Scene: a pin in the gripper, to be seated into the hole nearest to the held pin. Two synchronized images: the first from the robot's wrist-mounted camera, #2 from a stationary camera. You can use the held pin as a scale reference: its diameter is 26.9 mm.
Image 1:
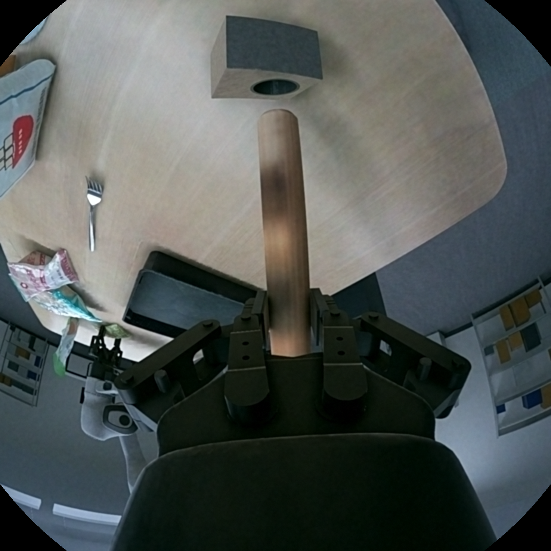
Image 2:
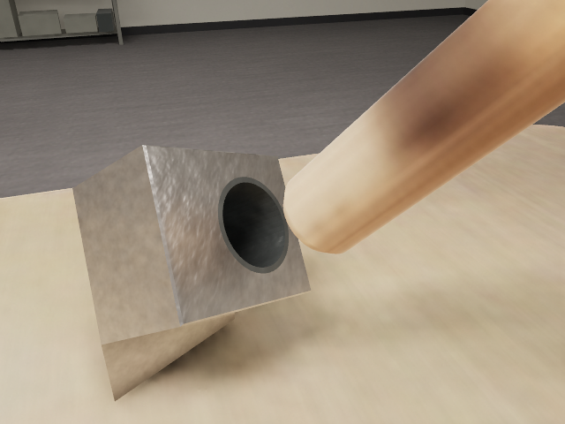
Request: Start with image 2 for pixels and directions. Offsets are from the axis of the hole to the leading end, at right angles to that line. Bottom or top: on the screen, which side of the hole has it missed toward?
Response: bottom
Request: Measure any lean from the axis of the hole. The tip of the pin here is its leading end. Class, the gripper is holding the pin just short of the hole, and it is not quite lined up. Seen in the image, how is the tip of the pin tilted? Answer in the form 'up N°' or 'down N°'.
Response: down 15°
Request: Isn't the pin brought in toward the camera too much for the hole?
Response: No
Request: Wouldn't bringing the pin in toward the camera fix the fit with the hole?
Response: Yes
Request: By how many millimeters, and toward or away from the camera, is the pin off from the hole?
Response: 1.5 mm away from the camera.
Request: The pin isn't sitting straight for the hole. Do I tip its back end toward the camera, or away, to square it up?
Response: Away
